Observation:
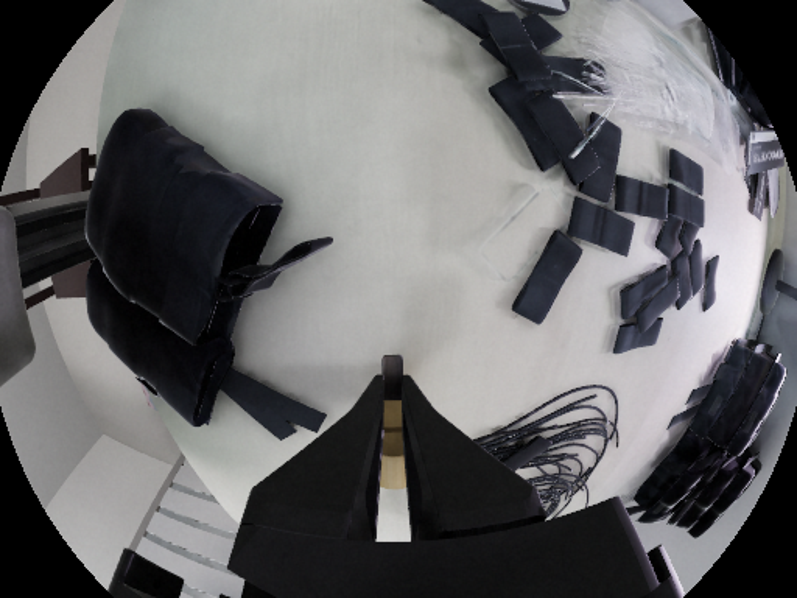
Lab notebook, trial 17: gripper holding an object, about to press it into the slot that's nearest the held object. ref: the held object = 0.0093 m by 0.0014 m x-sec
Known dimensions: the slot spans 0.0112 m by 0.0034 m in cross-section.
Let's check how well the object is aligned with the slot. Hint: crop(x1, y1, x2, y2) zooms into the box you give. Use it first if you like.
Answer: crop(310, 330, 470, 490)
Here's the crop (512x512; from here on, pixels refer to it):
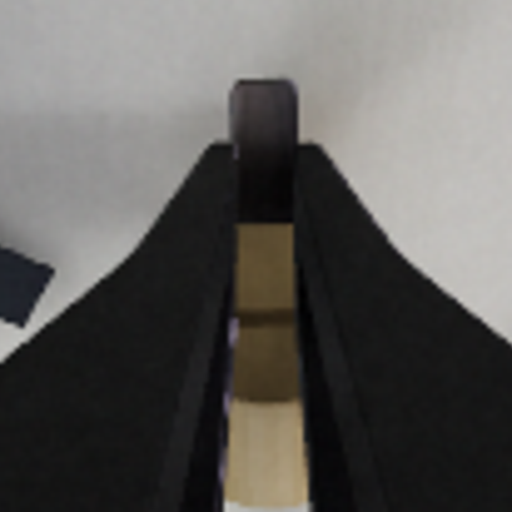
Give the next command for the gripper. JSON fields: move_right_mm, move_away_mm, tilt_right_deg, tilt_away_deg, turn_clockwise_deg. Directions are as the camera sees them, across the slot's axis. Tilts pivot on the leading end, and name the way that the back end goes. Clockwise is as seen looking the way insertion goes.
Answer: {"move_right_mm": 0.1, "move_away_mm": 3.0, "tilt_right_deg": 0, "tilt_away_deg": -12, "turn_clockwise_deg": -3}
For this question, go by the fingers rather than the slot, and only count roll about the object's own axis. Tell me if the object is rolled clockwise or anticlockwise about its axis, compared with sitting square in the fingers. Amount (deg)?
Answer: clockwise, 2 deg
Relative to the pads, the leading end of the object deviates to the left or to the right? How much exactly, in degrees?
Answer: right, 1 deg
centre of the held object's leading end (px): (264, 222)
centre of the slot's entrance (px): (268, 318)
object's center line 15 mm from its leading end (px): (262, 118)
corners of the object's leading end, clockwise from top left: (230, 219), (300, 219), (300, 224), (229, 224)
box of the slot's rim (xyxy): [230, 309, 306, 326]
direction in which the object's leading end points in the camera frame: [0.01, 0.99, 0.14]
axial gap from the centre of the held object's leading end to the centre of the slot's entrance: 22.0 mm
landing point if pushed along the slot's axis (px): (267, 332)
